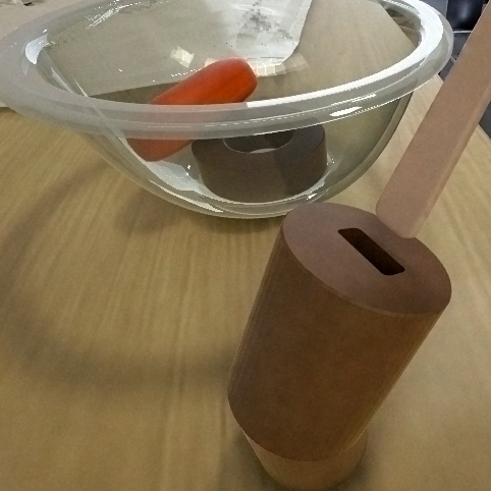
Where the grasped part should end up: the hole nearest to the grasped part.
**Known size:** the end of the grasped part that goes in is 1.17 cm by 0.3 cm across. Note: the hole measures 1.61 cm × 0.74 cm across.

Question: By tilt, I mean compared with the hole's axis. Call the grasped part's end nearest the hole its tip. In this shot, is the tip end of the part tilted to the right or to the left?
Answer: It's tilted to the left.
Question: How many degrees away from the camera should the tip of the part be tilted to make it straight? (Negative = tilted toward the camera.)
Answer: 3°
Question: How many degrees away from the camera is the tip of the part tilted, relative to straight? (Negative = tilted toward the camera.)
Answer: -3°
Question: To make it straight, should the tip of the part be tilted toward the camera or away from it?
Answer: The tip should be tilted 3° away from the camera.
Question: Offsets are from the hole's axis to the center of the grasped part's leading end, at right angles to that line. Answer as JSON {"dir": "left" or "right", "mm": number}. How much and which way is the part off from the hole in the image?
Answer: {"dir": "right", "mm": 2}
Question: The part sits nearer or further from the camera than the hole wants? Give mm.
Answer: Further, 4 mm.
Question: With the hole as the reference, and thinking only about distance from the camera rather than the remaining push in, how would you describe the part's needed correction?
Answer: Closer to the camera
